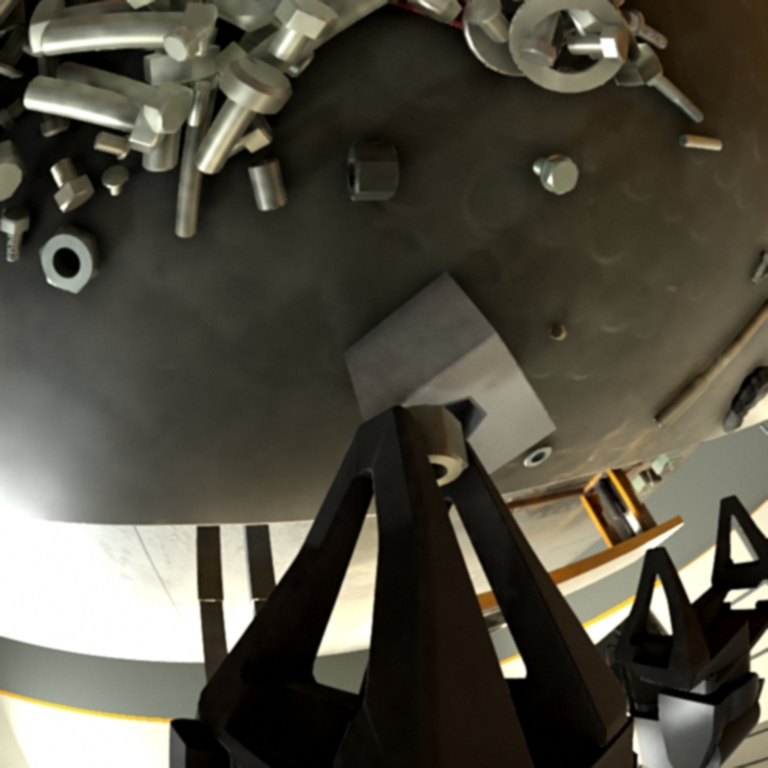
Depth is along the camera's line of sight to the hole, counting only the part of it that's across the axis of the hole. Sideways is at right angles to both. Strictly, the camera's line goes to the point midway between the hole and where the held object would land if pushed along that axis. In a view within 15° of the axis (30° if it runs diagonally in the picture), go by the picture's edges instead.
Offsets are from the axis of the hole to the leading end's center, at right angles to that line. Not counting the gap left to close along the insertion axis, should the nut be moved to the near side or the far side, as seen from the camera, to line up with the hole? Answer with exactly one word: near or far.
far
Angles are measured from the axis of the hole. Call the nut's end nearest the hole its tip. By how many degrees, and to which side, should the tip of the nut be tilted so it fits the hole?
14° to the left
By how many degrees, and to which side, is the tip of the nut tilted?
14° to the right
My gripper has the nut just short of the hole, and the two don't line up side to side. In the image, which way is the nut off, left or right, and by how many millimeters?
Left, 7 mm
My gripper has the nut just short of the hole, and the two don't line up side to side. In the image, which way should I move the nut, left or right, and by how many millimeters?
Right, 7 mm
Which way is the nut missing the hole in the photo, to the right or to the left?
It's missing it to the left.
